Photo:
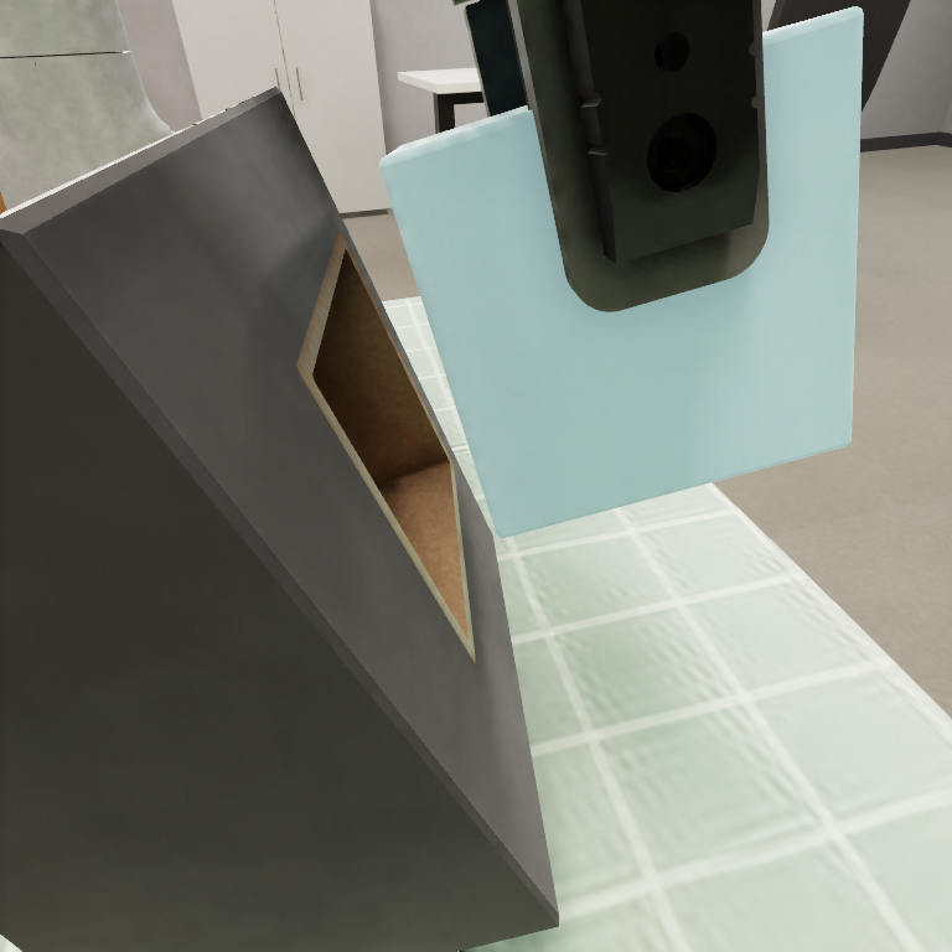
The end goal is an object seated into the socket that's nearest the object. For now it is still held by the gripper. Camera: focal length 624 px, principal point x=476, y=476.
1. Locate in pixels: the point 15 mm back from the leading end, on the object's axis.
x=533, y=297

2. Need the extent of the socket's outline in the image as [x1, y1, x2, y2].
[311, 247, 468, 641]

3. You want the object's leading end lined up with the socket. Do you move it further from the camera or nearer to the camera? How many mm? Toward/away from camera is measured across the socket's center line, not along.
Further, 5.8 mm

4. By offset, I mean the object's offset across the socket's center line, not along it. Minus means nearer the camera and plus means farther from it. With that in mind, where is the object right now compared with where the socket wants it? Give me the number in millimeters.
-5.8 mm

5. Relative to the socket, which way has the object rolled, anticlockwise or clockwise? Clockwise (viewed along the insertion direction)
Clockwise

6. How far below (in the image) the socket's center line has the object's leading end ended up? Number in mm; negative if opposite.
-14.5

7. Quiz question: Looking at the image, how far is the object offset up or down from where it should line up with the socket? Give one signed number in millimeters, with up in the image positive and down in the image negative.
+14.5 mm

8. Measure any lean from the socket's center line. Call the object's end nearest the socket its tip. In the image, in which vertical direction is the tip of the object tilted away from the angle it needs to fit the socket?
Up

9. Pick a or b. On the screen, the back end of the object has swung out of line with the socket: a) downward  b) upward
a

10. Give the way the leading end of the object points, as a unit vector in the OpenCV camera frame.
[-0.96, 0.27, 0.07]

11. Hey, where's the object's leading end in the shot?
x=442, y=324

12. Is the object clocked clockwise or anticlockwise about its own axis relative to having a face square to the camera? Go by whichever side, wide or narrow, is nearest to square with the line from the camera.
Anticlockwise

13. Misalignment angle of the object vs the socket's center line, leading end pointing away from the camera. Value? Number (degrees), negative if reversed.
-3

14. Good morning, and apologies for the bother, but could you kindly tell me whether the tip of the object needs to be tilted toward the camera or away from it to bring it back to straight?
Away
